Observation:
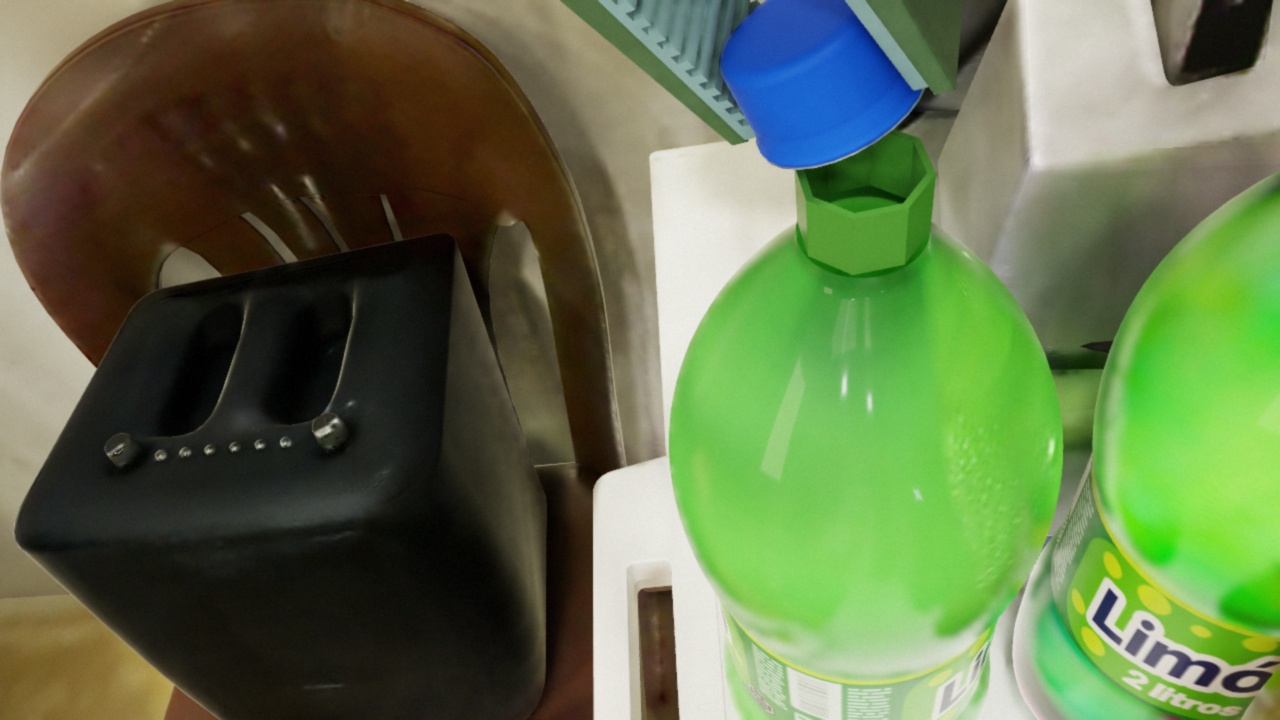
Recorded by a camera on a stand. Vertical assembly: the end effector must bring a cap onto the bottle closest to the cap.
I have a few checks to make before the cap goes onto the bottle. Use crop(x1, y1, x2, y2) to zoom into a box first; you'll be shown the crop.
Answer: crop(660, 0, 1030, 370)
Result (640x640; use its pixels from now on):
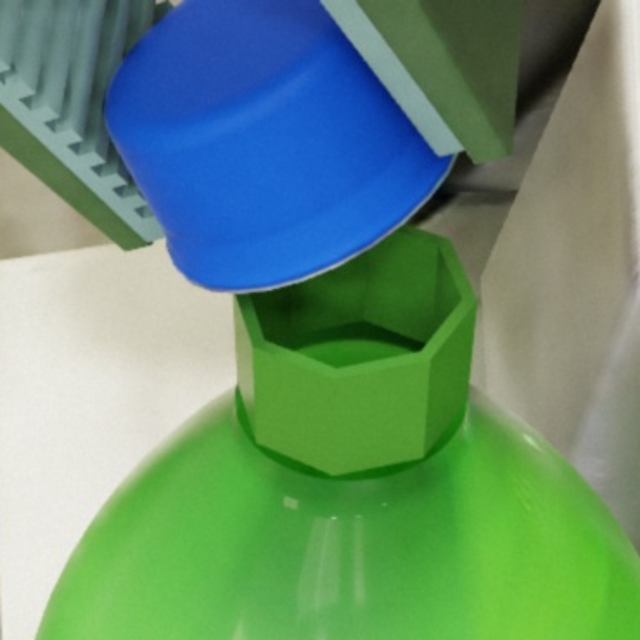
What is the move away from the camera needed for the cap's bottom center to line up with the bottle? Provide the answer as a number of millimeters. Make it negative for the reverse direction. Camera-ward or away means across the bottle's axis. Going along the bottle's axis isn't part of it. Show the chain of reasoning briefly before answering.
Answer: Bottom at (311, 184), bottle at (352, 292)
Gap along the axis ≈ 12.0 mm
Pushed straight on, it lands at (311, 273)
Its miss has a component of 20.0 px farther from the camera
Scale that way ≈ 6.54 px/mm
Offset = 20.0 / 6.54 = 3.1 mm
Answer: -3.1
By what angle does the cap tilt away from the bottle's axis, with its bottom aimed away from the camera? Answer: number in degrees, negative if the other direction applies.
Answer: -6
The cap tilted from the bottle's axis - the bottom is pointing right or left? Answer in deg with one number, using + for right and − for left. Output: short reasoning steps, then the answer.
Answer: Bottom at (311, 184)
10 mm back along its center line: (270, 105)
If it were straight, that would be at (311, 102)
The difference has a component of 40.8 px left
At about 10.49 px/mm, that's 40.8 / 10.49 = 3.9 mm
Its tail end leans asin(3.9 / 10) = 23° that way, so its bottom points right
Answer: 23
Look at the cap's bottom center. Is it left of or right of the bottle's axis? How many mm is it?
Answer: left, 4.2 mm
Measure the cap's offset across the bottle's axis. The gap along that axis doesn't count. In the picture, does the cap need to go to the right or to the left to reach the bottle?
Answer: It needs to go to the right.
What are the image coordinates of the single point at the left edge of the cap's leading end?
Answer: (170, 240)
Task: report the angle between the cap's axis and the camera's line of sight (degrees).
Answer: 60°
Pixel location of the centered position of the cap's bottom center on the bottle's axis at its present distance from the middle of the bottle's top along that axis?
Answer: (354, 202)
